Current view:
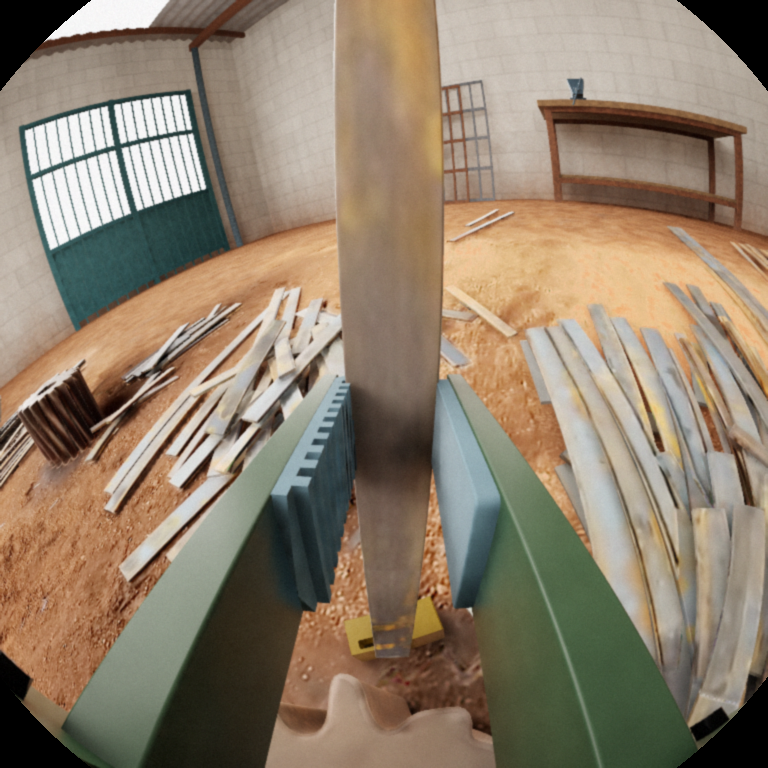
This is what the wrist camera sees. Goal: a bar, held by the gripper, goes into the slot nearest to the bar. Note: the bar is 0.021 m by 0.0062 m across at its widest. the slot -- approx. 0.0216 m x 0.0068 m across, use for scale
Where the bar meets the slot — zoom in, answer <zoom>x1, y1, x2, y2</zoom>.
<zoom>320, 570, 450, 700</zoom>
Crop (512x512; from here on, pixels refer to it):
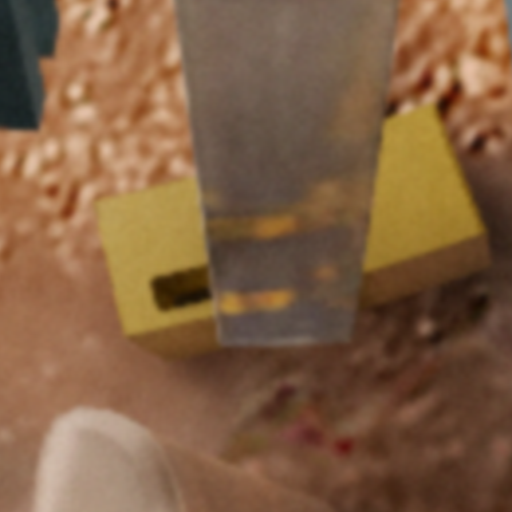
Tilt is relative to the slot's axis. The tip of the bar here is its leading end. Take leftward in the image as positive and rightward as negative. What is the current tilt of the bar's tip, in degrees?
9°
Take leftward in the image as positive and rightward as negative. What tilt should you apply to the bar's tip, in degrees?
-9°
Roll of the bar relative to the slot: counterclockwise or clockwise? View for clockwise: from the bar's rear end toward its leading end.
Clockwise
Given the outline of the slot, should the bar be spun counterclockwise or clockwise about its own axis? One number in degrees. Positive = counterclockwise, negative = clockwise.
13
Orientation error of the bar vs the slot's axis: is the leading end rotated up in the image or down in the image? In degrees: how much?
7° down
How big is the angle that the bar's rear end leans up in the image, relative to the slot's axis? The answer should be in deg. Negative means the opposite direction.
7
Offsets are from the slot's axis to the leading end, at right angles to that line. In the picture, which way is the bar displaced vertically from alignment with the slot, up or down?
Down
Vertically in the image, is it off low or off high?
Low
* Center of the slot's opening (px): [214, 280]
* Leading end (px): [285, 328]
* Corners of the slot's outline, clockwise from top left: [148, 278], [270, 246], [281, 281], [157, 313]
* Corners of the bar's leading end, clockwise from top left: [218, 313], [350, 308], [352, 342], [219, 346]
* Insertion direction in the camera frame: [0.18, 0.82, 0.54]
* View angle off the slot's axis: 17°
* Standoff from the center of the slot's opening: 0.72 cm
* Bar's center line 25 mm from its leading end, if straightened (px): [257, 301]
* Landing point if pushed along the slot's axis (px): [292, 334]
